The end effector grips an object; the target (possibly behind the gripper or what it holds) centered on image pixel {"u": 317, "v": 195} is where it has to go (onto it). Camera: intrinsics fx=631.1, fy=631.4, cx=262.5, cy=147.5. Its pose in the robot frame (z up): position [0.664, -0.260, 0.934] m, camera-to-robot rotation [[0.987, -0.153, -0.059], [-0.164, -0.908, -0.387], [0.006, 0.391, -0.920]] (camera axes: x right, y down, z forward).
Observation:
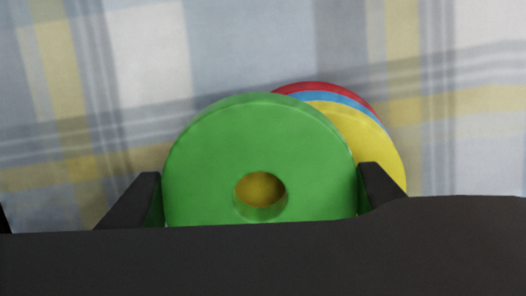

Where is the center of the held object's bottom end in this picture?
(260, 183)

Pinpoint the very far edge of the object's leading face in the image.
(269, 266)

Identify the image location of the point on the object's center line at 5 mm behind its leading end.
(260, 192)

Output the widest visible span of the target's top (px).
182

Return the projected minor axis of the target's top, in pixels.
160

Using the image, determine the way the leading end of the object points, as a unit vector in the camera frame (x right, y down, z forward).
[0.00, -0.34, 0.94]

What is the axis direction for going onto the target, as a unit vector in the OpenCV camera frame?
[-0.01, -0.39, 0.92]

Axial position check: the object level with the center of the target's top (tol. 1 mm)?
no

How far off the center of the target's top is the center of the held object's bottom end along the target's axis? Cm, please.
0.7 cm

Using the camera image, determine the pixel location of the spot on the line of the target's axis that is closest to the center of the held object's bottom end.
(319, 208)

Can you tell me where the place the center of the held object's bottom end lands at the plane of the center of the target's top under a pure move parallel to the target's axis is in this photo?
(260, 171)

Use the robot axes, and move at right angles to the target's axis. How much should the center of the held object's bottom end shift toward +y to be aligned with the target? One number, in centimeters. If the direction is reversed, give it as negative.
-0.9

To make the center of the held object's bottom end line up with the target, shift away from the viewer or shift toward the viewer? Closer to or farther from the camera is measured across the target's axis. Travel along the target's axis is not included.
away

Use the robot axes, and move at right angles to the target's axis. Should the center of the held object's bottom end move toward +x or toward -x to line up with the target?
+x

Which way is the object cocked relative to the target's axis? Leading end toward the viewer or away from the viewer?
away

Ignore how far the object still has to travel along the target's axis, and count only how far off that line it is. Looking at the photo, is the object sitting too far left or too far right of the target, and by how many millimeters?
Too far left, 13 mm

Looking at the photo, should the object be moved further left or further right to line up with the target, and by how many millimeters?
Further right, 13 mm

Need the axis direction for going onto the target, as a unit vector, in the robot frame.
[0.00, 0.00, -1.00]

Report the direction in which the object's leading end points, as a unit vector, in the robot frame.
[0.00, -0.05, -1.00]
